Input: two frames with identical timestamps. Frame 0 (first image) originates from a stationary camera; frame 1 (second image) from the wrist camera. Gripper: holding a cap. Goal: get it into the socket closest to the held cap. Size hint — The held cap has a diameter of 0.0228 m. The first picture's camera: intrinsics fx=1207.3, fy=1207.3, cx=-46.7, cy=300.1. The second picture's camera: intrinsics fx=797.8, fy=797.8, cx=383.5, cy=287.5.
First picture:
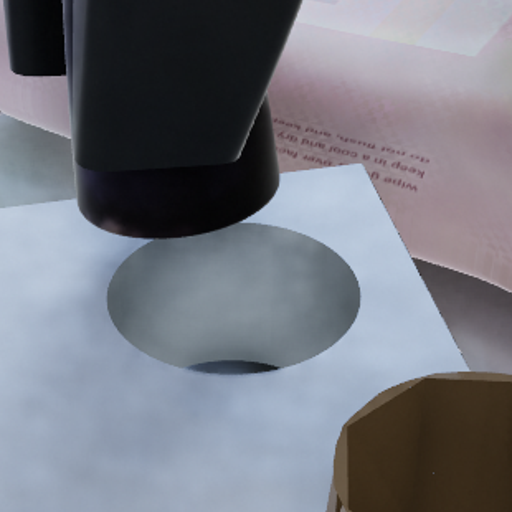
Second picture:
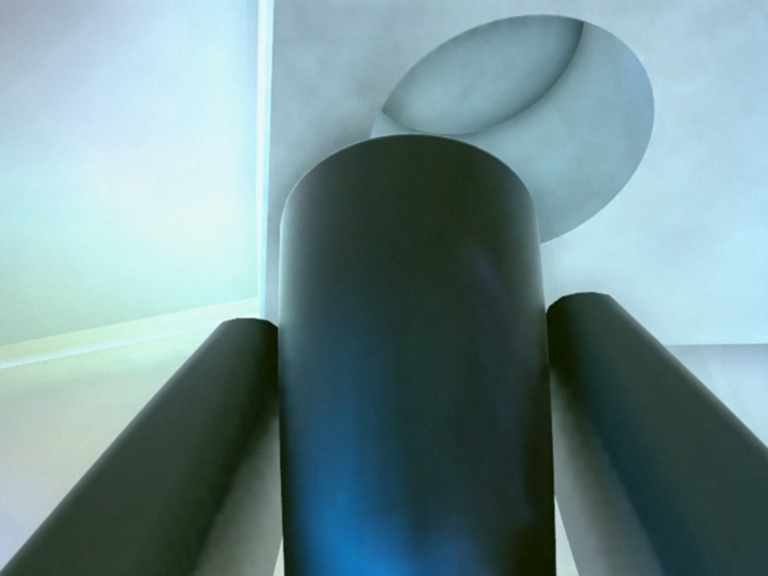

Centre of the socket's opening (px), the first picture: (230, 292)
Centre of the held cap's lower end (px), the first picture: (177, 192)
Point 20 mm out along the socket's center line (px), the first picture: (229, 135)
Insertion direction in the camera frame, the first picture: [0.15, 0.79, 0.60]
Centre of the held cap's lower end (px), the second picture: (408, 231)
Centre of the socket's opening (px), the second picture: (511, 149)
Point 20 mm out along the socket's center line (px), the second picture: (570, 304)
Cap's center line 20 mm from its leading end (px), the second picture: (414, 423)
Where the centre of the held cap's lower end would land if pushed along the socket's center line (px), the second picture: (397, 181)
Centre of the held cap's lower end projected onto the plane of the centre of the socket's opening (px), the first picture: (179, 243)

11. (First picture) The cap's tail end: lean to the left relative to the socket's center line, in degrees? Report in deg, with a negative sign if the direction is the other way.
4.0

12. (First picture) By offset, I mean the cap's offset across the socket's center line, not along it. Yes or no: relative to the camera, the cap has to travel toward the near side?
Yes

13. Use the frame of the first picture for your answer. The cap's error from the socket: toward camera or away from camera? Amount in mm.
Away from camera, 9.6 mm.

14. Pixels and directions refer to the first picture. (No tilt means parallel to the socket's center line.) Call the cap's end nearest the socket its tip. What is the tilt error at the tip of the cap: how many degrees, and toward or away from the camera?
6.1° toward the camera

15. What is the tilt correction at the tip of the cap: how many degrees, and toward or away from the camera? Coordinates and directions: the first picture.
6.1° away from the camera

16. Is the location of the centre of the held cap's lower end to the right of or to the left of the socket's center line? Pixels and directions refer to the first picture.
Left
